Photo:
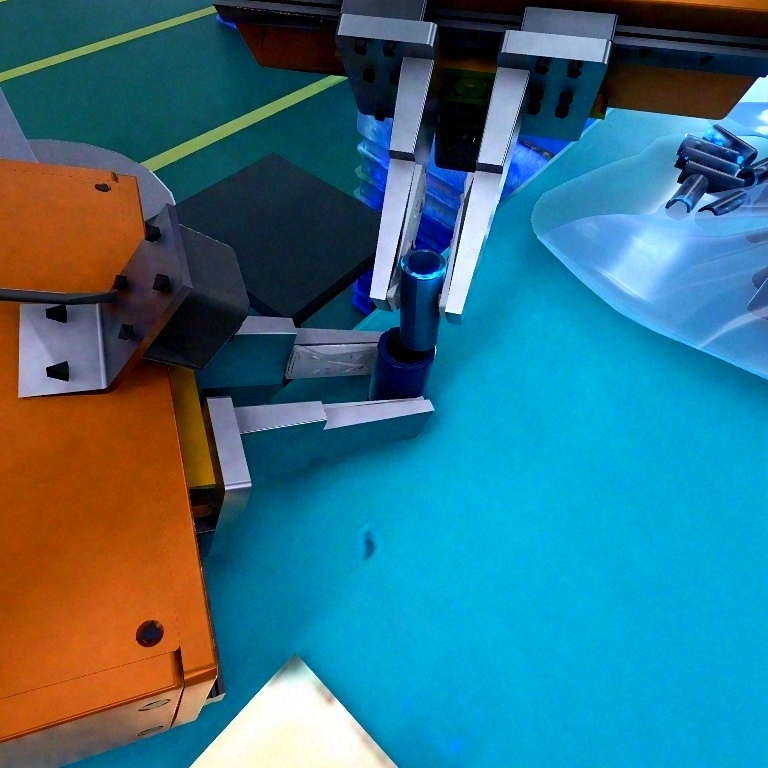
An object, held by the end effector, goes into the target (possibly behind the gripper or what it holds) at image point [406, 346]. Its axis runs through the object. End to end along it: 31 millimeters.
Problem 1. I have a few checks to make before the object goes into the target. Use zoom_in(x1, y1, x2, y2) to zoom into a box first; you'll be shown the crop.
zoom_in(330, 240, 480, 390)
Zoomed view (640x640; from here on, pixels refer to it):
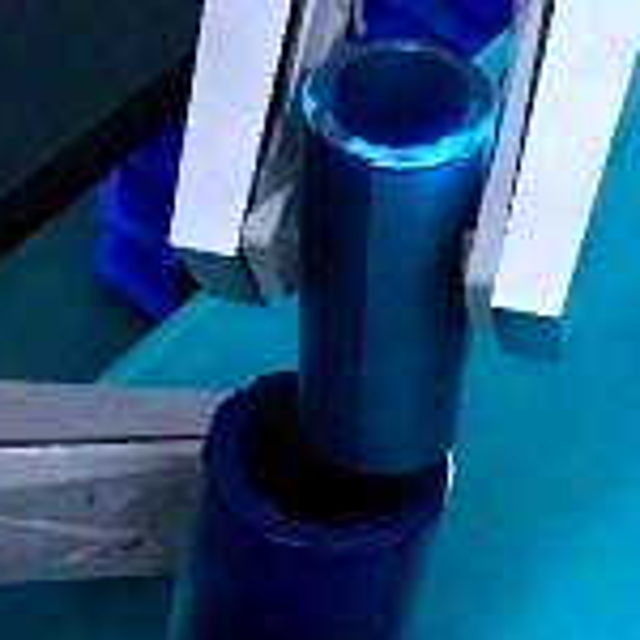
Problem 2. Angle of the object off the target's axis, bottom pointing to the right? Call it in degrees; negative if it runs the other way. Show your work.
Bottom at [381, 414]
30 mm back along its center line: [398, 110]
If it were straight, that would be at [451, 107]
The difference has a component of 51.0 px to the left
At about 15.6 px/mm, that's 51.0 / 15.6 = 3.3 mm
Its top leans asin(3.3 / 30) = 6° that way, so its bottom points to the right
=> 6
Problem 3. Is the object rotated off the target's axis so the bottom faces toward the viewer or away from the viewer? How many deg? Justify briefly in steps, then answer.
Bottom at [381, 414]
30 mm back along its center line: [398, 110]
If it were straight, that would be at [451, 107]
The difference has a component of 11.2 px toward the viewer
At about 10.37 px/mm, that's 11.2 / 10.37 = 1.1 mm
Its top leans asin(1.1 / 30) = 2° that way, so its bottom points away from the viewer
=> 2° away
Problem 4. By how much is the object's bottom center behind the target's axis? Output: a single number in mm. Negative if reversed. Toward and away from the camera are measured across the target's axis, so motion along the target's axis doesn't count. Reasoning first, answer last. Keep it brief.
Bottom at [381, 414], target at [328, 453]
Gap along the axis ≈ 2.2 mm
Pushed straight in, it lands at [376, 433]
Its miss has a component of 29.6 px away from the viewer
Scale that way ≈ 10.04 px/mm
Offset = 29.6 / 10.04 = 2.9 mm
=> 2.9
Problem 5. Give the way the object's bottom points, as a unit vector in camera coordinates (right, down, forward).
[0.02, 0.58, 0.81]
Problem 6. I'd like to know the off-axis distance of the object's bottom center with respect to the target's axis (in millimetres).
4.4
